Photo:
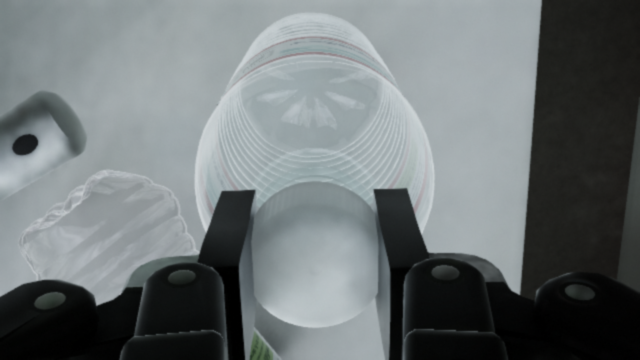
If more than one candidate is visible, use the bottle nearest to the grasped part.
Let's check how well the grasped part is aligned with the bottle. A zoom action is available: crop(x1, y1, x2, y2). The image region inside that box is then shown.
crop(200, 70, 420, 290)
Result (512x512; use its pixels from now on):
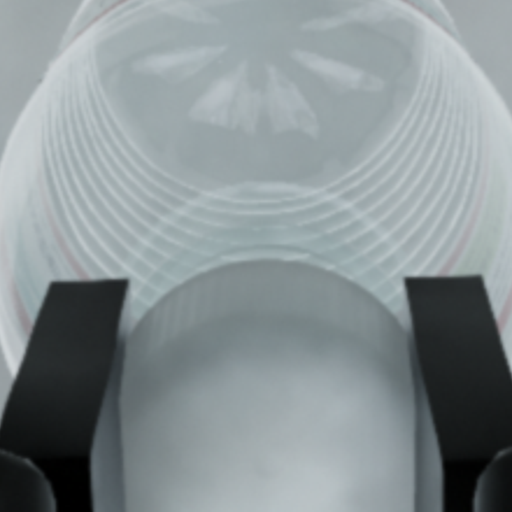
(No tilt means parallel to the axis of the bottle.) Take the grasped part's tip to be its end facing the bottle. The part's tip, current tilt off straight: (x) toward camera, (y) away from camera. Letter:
x
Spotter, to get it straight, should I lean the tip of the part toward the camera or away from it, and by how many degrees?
Away from the camera, 4°
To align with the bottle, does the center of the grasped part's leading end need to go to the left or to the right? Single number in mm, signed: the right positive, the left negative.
0.0
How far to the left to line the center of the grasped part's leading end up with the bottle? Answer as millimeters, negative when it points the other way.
0.0
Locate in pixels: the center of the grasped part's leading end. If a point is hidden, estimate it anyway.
[269, 403]
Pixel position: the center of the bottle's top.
[268, 373]
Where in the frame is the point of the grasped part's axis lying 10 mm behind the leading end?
[268, 458]
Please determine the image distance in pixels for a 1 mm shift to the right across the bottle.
10.9
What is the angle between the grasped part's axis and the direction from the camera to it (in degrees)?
27 deg
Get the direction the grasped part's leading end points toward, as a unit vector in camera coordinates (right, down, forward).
[0.00, -0.37, 0.93]
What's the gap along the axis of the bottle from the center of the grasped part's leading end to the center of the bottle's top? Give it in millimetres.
6.6 mm
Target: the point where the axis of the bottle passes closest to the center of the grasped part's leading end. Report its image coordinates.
[269, 401]
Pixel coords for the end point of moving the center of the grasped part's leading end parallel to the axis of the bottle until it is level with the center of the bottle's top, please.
[268, 376]
